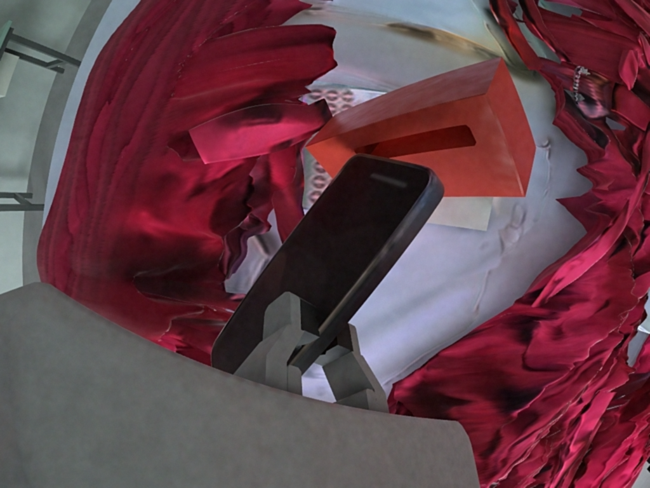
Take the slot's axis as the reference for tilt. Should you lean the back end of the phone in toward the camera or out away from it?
toward

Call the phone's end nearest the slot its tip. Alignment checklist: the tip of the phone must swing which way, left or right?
left

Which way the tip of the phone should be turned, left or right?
It should be turned to the left.

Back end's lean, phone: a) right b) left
b
